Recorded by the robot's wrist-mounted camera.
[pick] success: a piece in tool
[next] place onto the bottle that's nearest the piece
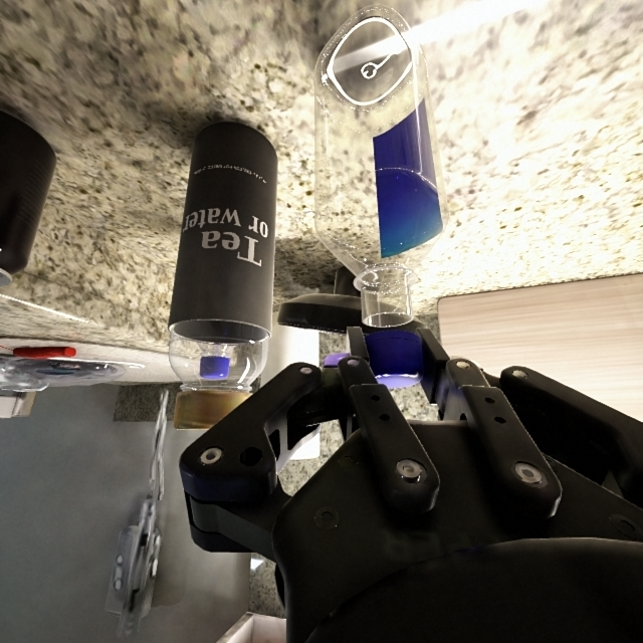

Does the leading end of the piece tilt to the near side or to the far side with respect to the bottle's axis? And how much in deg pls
9 degrees to the far side
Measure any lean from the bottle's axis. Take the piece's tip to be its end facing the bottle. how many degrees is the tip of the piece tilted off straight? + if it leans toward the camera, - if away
-9°
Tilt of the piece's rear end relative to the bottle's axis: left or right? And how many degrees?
0 degrees
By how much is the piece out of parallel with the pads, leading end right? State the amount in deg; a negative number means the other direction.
0
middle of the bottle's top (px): (387, 319)
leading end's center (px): (389, 342)
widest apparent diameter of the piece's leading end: 62 px
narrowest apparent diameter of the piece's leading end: 23 px
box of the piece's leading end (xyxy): [359, 329, 421, 353]
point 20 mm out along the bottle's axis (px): (390, 359)
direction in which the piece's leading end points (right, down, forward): [0.02, -0.90, 0.44]
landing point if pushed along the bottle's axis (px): (388, 320)
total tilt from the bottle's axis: 9 degrees
